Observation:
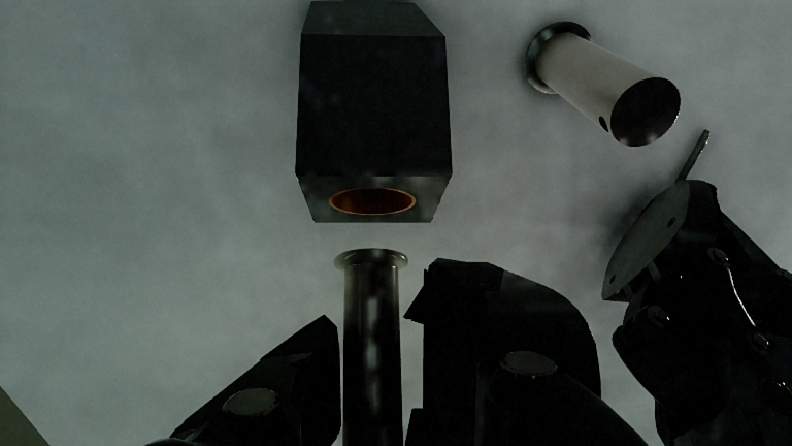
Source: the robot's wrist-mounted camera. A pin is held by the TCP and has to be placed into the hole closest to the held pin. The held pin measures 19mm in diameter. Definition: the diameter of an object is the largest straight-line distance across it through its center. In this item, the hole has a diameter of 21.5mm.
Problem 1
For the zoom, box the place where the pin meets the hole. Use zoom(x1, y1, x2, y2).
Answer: zoom(140, 6, 580, 446)
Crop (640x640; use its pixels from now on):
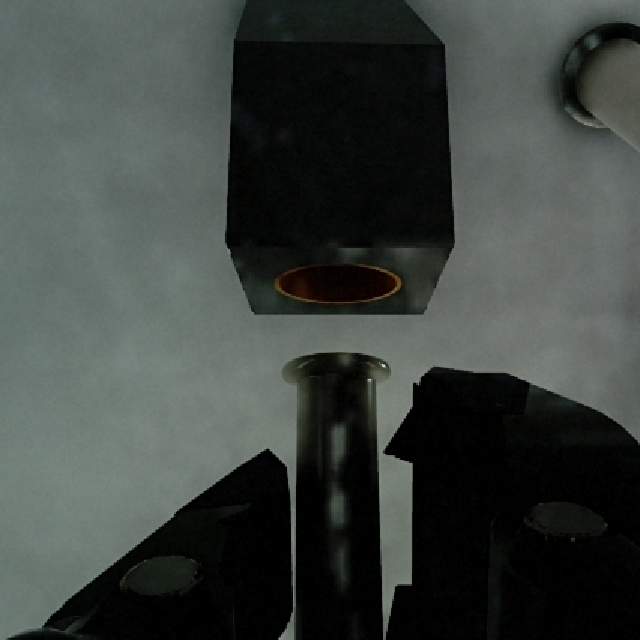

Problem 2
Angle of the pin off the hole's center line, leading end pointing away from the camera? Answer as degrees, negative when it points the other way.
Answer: 4

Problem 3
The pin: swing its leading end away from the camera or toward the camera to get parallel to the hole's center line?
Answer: toward

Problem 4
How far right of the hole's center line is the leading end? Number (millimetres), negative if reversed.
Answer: -0.4

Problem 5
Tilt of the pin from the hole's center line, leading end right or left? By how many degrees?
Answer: 0°

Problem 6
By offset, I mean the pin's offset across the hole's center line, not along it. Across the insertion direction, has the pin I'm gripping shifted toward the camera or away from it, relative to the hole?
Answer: It has shifted toward the camera.

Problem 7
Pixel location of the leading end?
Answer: [336, 365]

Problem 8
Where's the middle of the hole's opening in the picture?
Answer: [338, 285]

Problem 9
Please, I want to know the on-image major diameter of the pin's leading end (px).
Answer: 108

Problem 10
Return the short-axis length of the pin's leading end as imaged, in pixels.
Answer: 29

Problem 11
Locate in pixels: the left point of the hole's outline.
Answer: [279, 285]

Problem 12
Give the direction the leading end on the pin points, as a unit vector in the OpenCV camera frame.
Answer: [-0.03, -0.94, 0.33]

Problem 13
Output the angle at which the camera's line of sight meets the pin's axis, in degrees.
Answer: 75

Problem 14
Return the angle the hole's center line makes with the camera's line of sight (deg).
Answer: 72

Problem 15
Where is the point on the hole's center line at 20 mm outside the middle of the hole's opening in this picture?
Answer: [338, 393]

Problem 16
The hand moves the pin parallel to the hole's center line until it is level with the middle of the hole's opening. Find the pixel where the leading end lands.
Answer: [336, 282]
